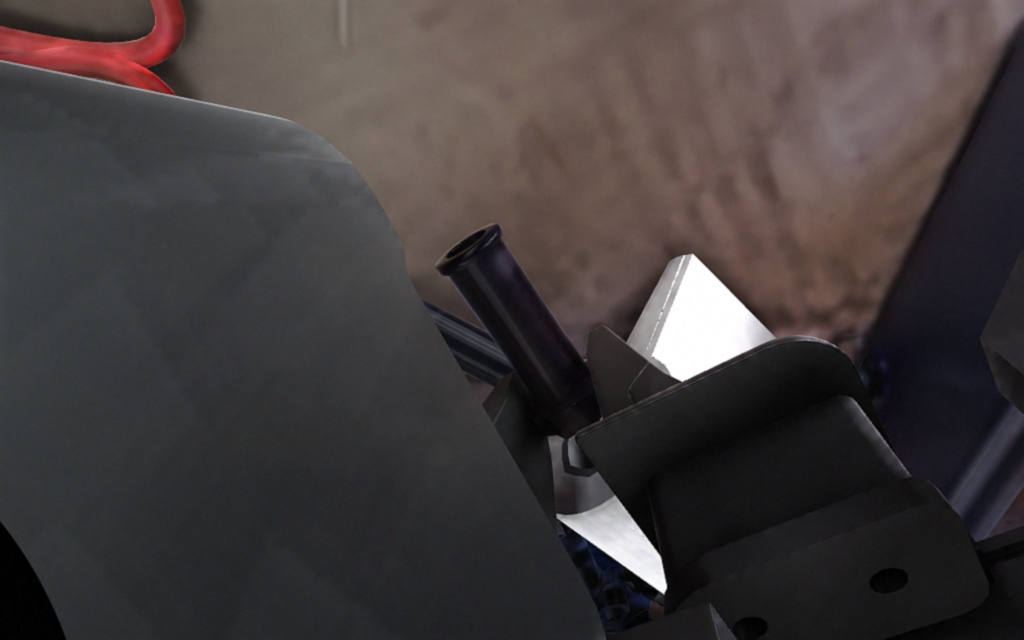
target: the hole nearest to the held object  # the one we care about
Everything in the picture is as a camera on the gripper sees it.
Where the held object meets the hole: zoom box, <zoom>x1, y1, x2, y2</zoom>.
<zoom>360, 130, 770, 540</zoom>
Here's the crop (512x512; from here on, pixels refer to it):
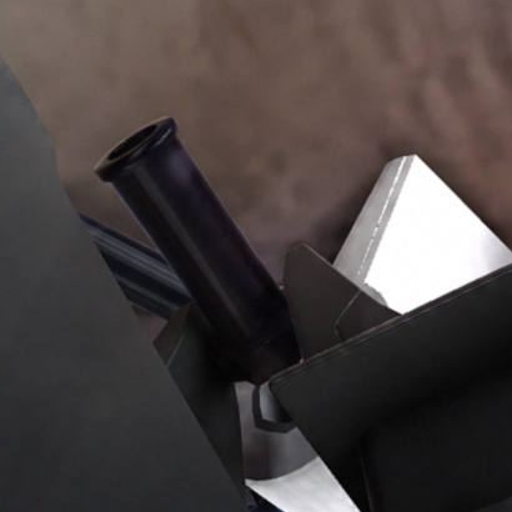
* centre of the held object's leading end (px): [276, 350]
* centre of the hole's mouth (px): [298, 375]
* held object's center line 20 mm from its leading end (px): [217, 265]
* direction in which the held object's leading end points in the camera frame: [0.54, 0.78, 0.31]
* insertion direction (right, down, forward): [0.72, 0.60, 0.34]

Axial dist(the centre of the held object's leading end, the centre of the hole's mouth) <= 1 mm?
no
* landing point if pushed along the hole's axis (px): [313, 380]
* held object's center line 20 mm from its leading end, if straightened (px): [196, 286]

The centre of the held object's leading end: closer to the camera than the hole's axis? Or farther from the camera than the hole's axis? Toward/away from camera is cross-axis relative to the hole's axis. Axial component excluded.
closer

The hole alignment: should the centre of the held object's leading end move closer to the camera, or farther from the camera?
farther

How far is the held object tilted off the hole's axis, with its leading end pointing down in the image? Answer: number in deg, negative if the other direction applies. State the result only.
14

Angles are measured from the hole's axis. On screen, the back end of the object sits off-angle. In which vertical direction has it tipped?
Up
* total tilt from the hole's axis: 14°
